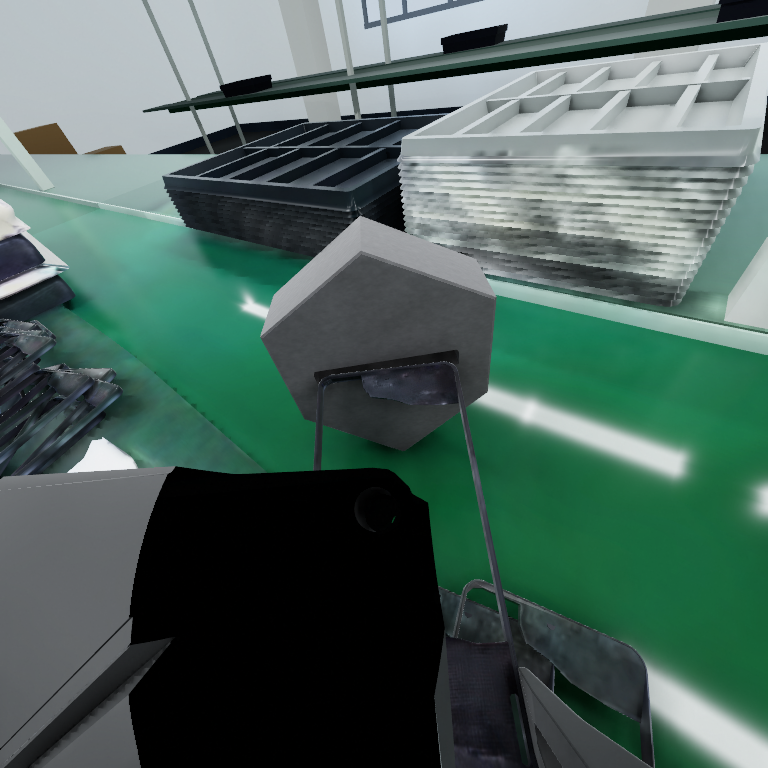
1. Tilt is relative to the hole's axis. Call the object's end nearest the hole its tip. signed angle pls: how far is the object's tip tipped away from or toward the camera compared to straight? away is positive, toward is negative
-13°
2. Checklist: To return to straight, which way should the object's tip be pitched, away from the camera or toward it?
The tip should be pitched 13° away from the camera.
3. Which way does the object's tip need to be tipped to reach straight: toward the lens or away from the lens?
Away from the lens, by 13°.
